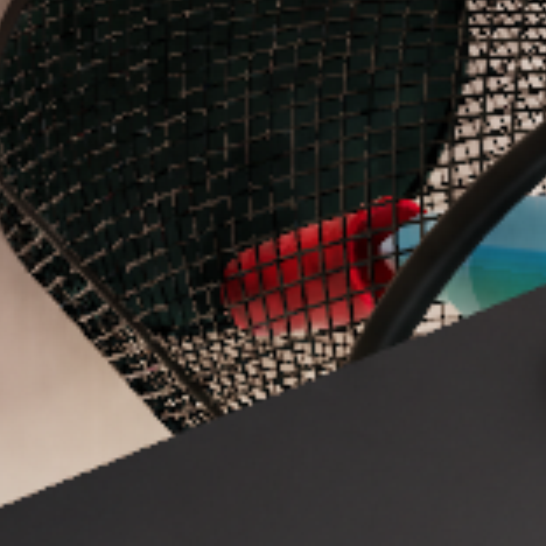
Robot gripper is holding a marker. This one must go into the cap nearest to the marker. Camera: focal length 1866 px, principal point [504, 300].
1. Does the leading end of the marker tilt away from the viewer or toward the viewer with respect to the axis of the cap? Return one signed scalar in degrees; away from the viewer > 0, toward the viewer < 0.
10
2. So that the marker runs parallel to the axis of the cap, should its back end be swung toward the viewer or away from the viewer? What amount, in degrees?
away, 10°
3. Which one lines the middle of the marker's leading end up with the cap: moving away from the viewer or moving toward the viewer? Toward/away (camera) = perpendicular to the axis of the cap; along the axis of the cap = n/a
away
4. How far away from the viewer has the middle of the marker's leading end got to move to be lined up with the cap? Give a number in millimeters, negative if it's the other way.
3
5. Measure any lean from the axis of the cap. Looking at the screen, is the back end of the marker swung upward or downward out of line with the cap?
downward
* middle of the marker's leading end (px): [390, 250]
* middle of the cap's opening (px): [399, 256]
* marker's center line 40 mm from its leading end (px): [520, 265]
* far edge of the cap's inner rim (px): [441, 245]
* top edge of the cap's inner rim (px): [386, 206]
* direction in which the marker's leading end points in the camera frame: [-0.43, -0.07, 0.90]
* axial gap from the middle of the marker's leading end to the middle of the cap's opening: 3 mm
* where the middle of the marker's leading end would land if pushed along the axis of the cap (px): [377, 253]
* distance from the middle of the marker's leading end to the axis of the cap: 3 mm
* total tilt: 13°
